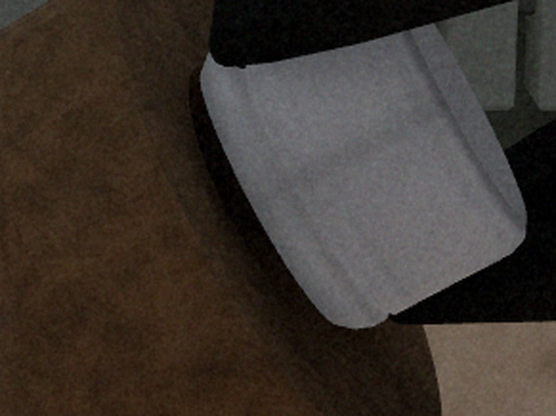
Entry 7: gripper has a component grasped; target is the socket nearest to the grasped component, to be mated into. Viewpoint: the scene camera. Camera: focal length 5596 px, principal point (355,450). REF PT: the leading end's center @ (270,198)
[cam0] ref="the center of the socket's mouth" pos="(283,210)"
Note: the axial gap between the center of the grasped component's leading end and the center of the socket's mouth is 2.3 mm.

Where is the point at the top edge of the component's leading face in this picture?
(196,61)

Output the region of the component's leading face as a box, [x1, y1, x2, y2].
[193, 61, 345, 335]

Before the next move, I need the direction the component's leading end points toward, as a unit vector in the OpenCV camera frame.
[-0.87, 0.46, 0.15]

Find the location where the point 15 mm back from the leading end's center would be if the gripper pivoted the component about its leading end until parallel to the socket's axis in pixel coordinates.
(395,126)

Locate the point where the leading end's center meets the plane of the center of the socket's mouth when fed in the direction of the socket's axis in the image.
(250,209)

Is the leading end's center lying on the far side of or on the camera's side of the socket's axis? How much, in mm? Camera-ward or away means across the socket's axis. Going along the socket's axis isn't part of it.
10 mm to the camera's side

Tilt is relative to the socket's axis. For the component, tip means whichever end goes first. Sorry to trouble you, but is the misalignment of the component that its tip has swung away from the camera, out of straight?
No

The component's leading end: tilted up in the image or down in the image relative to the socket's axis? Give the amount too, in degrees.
1 degree up

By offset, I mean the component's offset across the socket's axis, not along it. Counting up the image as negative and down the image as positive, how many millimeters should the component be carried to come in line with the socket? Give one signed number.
+2 mm

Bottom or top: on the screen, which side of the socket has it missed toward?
top
